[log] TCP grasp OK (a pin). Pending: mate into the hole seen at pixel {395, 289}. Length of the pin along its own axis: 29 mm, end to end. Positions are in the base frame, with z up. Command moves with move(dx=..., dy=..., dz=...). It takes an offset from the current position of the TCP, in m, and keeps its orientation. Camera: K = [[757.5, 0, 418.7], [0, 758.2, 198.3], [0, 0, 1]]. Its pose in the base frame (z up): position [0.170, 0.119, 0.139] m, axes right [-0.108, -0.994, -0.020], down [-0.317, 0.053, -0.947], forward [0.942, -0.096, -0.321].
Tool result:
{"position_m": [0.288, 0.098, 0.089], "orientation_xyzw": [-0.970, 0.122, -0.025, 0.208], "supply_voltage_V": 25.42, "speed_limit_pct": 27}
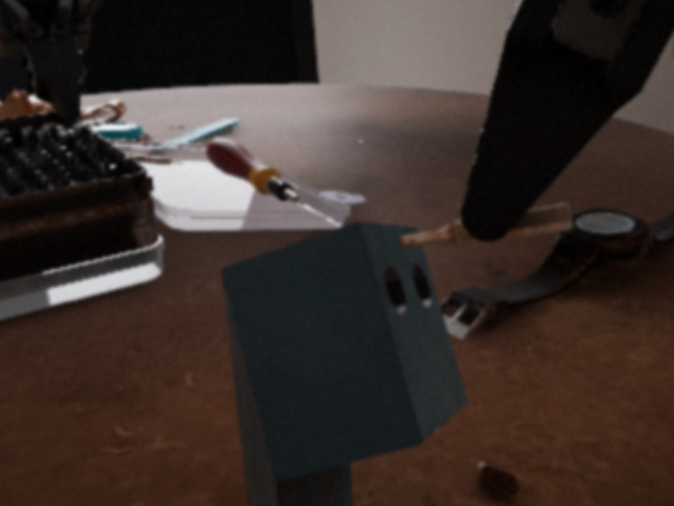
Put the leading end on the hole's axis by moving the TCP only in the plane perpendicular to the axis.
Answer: move(dx=-0.001, dy=-0.003, dz=-0.007)
